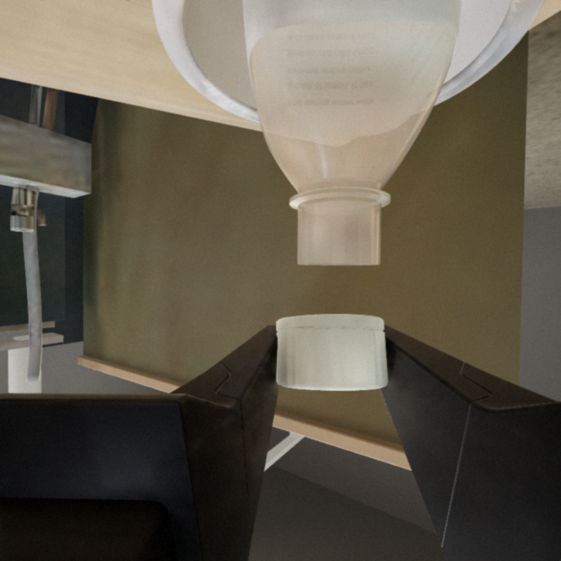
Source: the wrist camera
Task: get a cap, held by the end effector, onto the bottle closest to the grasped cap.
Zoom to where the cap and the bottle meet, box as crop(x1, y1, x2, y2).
crop(250, 250, 440, 440)
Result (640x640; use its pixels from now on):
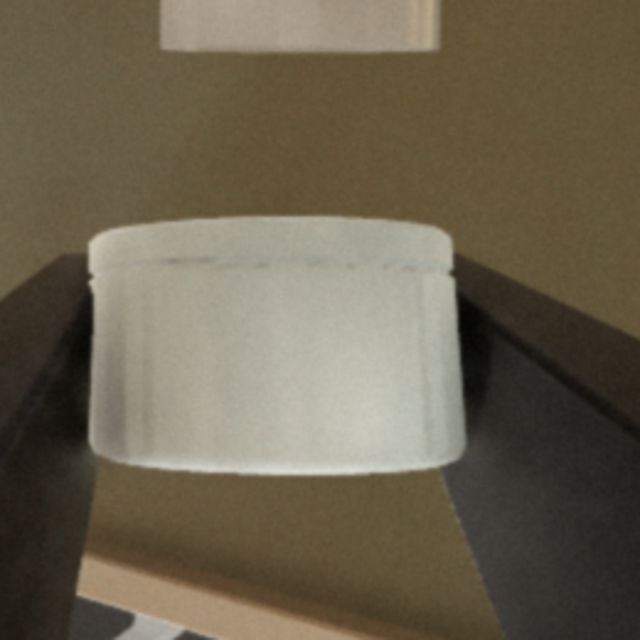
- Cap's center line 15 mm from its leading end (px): (271, 408)
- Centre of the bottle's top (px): (296, 49)
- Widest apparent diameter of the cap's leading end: 361 px
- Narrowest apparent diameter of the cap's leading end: 38 px
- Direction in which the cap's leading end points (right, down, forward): [0.00, -0.97, 0.23]

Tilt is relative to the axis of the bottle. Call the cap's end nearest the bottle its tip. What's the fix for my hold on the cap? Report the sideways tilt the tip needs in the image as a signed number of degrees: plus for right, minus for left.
2.8°

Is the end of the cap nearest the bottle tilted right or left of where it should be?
left
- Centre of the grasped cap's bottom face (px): (265, 238)
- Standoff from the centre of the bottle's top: 17.3 mm

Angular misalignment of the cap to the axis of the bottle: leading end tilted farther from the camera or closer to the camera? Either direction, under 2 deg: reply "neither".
Farther

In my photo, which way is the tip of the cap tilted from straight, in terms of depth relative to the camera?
Away from the camera
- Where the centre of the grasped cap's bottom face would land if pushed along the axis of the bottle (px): (268, 49)
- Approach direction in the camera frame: [0.01, -1.00, -0.02]
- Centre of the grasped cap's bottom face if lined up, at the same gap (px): (294, 239)

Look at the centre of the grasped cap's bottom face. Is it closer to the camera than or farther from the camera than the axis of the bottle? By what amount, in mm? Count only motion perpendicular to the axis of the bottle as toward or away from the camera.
Unclear from this view: somewhere between 22.0 mm closer and 4.0 mm farther. A closer look or another angle would help.
